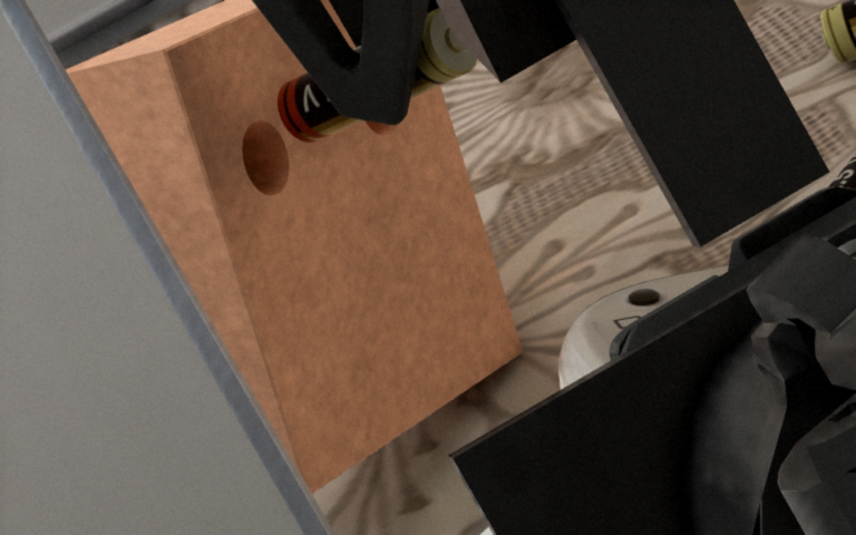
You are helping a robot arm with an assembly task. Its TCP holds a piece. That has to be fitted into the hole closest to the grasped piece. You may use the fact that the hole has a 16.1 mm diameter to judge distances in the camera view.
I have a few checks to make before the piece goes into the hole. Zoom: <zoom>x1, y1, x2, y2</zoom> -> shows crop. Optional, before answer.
<zoom>130, 0, 550, 420</zoom>
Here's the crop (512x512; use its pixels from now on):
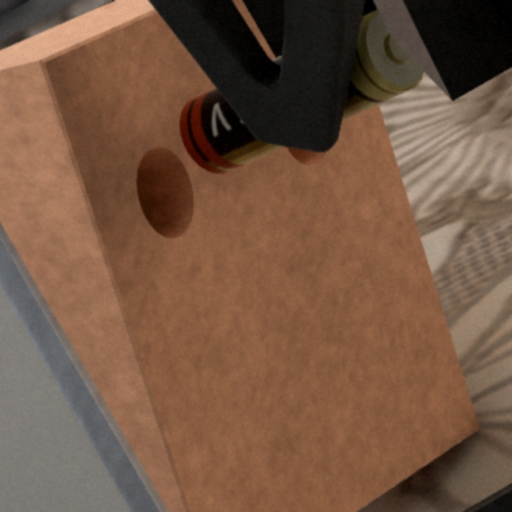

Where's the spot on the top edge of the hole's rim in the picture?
(155, 146)

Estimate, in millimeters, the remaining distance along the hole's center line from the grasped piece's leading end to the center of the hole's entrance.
11.4 mm

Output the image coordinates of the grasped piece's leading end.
(208, 135)

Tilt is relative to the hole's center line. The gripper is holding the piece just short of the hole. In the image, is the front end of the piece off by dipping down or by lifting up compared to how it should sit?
down

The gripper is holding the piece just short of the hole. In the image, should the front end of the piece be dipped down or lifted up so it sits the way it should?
up

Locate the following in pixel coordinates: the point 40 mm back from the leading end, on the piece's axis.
(361, 65)

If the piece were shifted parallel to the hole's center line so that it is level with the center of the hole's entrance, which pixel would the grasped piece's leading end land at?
(156, 147)

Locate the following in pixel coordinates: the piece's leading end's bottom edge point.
(221, 175)

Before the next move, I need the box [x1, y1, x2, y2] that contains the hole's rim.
[136, 146, 193, 238]

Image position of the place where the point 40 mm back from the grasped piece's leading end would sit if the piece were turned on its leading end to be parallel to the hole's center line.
(400, 91)

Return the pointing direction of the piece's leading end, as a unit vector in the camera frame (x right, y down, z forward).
[-0.65, 0.26, 0.71]

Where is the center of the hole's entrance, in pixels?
(165, 192)

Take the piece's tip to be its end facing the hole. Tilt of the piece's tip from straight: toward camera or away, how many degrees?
Away, 12°

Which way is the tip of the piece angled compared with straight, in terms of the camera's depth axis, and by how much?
Away from the camera, 12°
